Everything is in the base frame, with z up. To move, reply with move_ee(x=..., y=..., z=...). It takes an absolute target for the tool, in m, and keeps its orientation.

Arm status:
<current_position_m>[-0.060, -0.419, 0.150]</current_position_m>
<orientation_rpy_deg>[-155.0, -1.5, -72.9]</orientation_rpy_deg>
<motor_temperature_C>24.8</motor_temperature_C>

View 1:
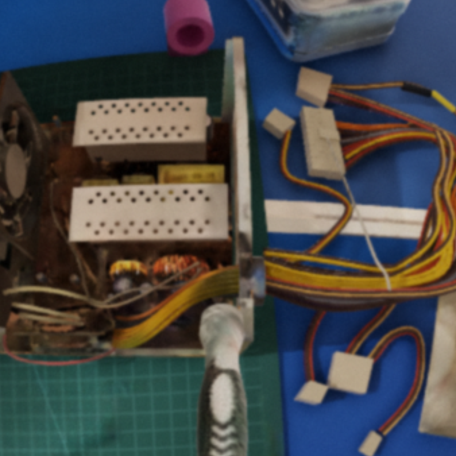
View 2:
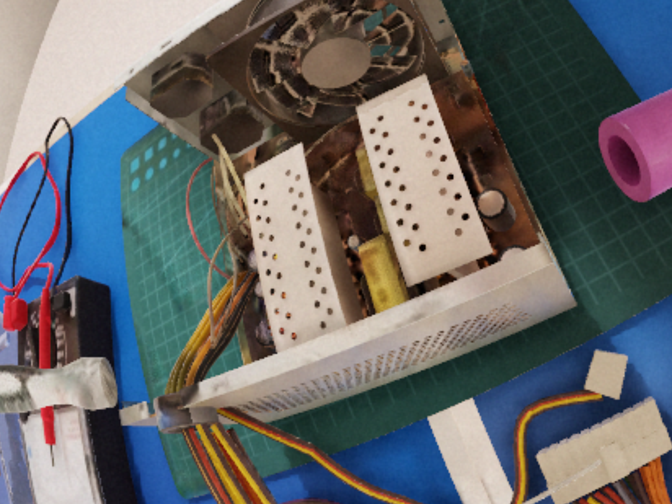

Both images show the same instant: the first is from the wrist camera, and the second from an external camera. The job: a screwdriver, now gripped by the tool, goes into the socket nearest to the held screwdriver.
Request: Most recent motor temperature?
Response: 24.8 C

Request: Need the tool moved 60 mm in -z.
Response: move_ee(x=-0.060, y=-0.419, z=0.090)
